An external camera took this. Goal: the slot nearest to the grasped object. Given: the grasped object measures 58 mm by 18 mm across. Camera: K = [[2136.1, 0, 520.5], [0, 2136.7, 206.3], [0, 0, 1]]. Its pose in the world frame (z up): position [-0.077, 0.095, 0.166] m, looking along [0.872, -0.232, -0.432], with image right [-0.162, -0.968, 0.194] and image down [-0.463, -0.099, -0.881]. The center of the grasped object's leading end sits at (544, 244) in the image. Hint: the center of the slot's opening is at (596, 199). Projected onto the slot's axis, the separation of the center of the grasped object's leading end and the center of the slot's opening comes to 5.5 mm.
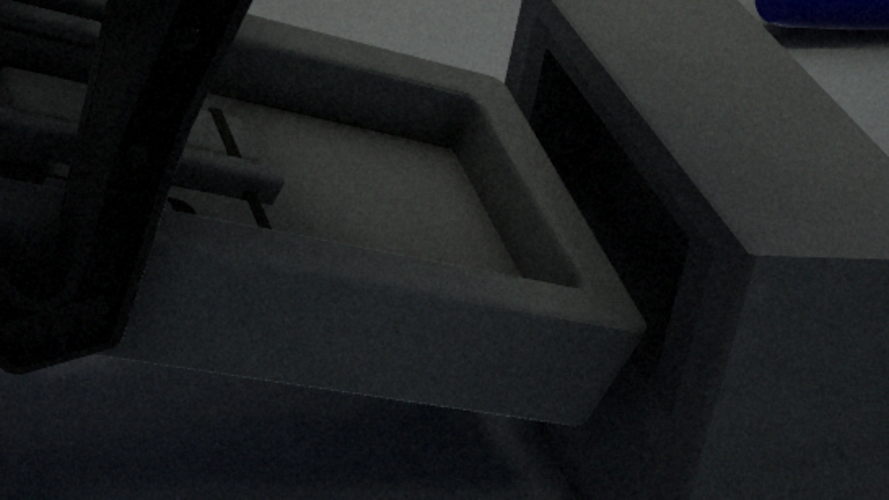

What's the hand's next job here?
Swing the grasped object's back end 8° down in the image and 14° away from the camera, pivoting on its leading end. Twist it 9° counterclockwise, as seen from its back end. Move the grasped object 0.66 cm up in the image and 0.54 cm toward the camera. Then push it straight in.
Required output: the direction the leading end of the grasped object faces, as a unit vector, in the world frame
[0.27, -0.93, -0.24]
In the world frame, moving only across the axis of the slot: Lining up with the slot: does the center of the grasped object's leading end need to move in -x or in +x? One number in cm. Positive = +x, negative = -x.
-0.17
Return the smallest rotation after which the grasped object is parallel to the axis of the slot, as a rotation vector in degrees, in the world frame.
[-14, -2, -8]
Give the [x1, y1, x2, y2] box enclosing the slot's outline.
[520, 45, 690, 376]
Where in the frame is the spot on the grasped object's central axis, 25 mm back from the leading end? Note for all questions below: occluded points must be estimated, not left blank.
(396, 214)
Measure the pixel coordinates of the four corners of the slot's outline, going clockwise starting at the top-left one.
(546, 45), (690, 240), (655, 376), (520, 166)
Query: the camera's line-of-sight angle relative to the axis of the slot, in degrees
68°
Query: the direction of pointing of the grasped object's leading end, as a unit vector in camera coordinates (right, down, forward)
[0.81, 0.18, 0.56]
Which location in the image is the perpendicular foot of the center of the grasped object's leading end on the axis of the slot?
(560, 198)
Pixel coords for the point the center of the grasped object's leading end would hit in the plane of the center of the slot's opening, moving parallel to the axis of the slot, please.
(580, 245)
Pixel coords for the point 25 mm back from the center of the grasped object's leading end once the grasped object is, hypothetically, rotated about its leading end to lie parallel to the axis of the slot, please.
(375, 239)
